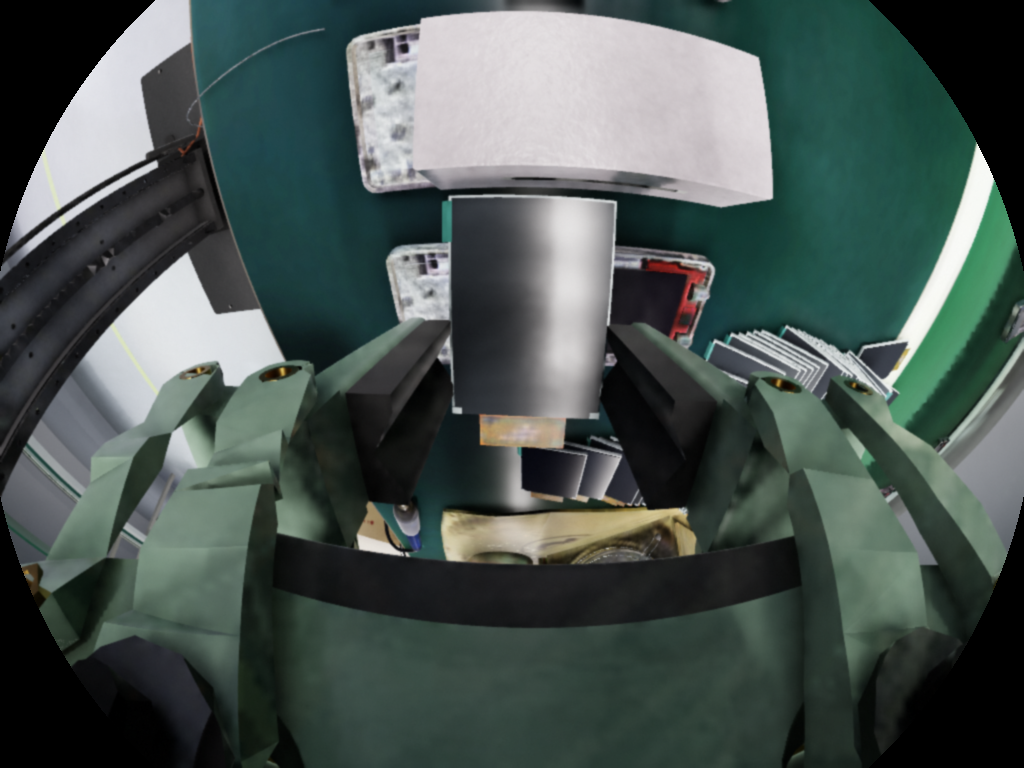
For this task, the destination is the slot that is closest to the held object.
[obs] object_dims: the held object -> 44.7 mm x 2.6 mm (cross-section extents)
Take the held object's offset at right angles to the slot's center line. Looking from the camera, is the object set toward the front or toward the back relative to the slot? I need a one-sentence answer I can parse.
It is set toward the front.

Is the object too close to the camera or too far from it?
Too close

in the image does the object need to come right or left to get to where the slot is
right

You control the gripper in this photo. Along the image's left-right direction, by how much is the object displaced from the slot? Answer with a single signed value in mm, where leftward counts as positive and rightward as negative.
+17.5 mm

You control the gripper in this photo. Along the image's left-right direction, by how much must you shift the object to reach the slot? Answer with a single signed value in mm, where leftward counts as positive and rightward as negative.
-17.5 mm
